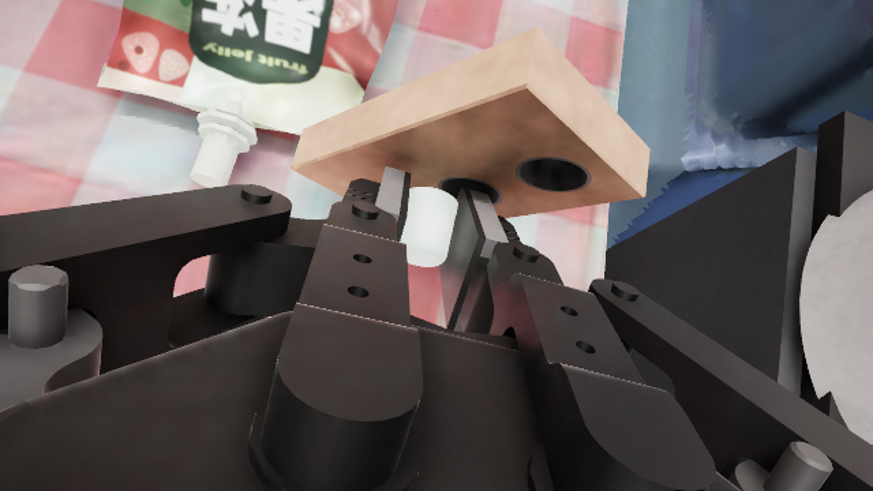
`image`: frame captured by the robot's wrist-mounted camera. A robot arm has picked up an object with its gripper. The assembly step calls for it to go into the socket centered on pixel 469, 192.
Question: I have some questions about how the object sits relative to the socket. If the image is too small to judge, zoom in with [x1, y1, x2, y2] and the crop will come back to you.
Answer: [270, 90, 480, 300]
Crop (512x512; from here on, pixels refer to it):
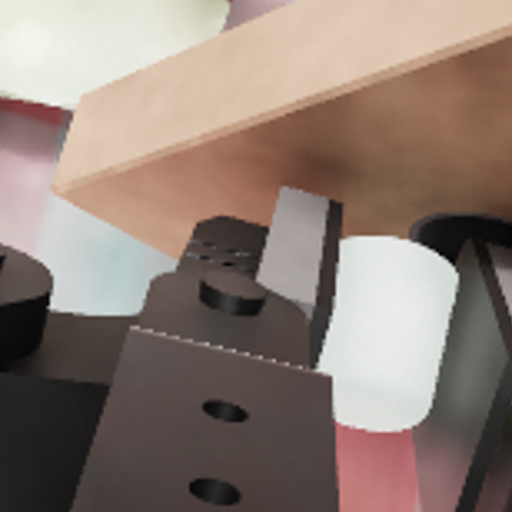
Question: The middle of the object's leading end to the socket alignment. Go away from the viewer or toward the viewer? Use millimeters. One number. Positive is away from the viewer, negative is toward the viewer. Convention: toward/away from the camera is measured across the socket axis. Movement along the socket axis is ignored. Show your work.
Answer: Leading end at (391, 271), socket at (487, 250)
Gap along the axis ≈ 6.5 mm
Pushed straight in, it lands at (404, 217)
Its miss has a component of 13.8 px toward the viewer
Scale that way ≈ 3.84 px/mm
Offset = 13.8 / 3.84 = 3.6 mm
Final answer: 3.6
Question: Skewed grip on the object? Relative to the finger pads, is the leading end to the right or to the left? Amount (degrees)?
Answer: 0°
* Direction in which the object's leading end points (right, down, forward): [0.18, -0.89, 0.42]
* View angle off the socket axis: 66°
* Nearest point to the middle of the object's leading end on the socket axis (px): (476, 303)
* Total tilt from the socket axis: 6°
